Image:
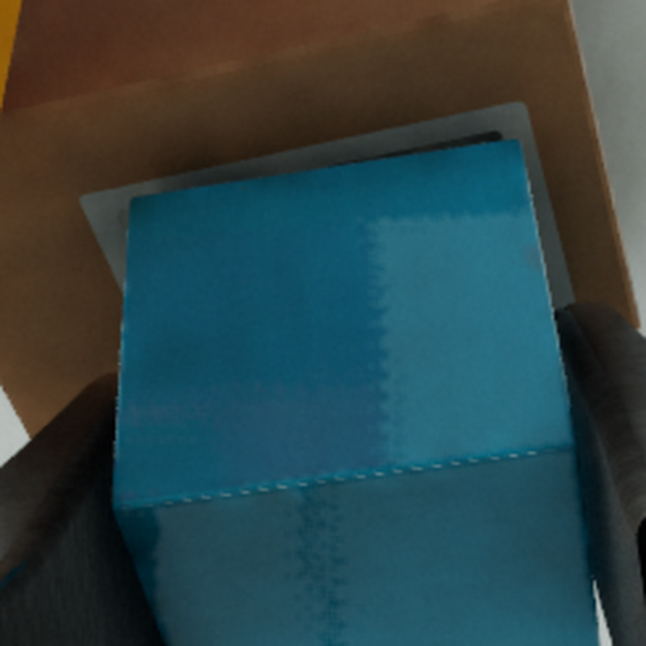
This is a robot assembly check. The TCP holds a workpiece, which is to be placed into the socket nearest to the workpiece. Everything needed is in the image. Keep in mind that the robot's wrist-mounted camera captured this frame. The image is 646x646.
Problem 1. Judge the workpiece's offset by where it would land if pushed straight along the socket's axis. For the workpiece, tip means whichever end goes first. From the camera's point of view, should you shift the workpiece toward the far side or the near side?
The far side

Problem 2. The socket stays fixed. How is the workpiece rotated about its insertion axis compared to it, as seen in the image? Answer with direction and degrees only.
clockwise 5 degrees

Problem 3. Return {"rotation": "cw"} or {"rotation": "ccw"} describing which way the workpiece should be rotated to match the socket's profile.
{"rotation": "ccw"}

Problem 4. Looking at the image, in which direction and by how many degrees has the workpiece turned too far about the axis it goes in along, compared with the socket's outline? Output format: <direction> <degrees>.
clockwise 5
